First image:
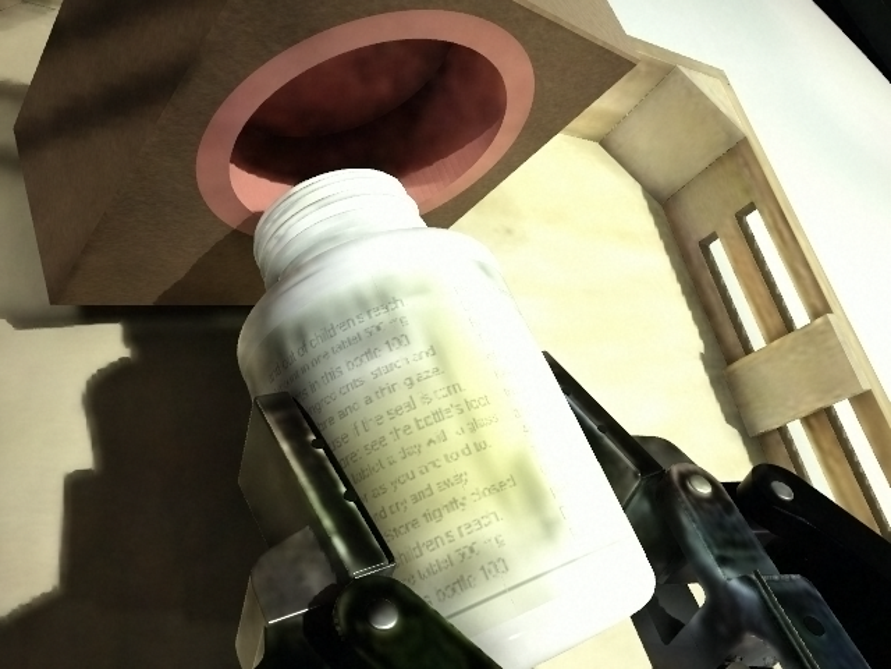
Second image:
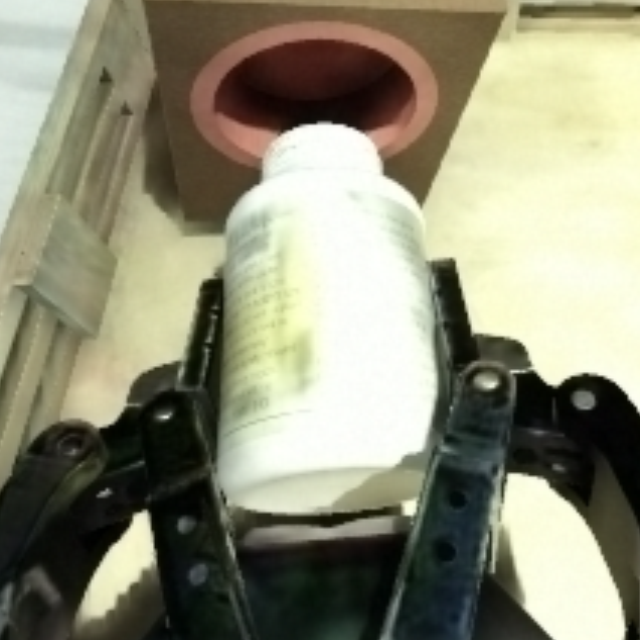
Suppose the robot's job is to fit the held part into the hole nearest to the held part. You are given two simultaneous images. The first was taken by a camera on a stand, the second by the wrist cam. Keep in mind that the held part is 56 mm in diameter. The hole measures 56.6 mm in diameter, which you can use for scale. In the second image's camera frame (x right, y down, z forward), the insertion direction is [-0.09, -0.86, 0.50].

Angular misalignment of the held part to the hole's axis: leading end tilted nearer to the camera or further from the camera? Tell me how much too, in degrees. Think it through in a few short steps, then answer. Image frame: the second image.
If it were straight, the held part would be seen about 57° from end-on
It's seen about 52° from end-on
Its rear end leans 57 - 52 = 5° nearer to the camera, so its leading end points further from the camera
Final answer: 5° further
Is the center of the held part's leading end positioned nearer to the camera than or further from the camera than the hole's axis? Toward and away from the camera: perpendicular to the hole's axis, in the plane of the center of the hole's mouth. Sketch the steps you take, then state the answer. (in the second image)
The second image: leading end at (321, 160), hole at (316, 110)
The first image: leading end at (332, 221), hole at (374, 149)
Let g be the gap along the axis, d the offset away from the second image's camera, and s the offset to the right in the second image
s ≈ 0.5 mm
In the second image it looks 15.0 mm out along the axis: 0.8 g + 0.61 d = 15.0
In the first image it looks -14.2 mm across the axis (right is positive): -0.68 d + 0.74 s = -14.2
Solving: g = 2.4 mm, d = 21.4 mm
Final answer: Further
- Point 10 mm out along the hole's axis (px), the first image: (390, 191)
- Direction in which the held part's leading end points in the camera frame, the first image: [-0.39, -0.85, 0.36]
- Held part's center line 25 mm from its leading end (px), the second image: (325, 229)
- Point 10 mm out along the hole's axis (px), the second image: (318, 140)
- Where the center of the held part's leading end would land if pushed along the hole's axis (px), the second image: (321, 153)
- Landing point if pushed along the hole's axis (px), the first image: (329, 212)
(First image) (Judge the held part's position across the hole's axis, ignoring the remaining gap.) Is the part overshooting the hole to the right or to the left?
left
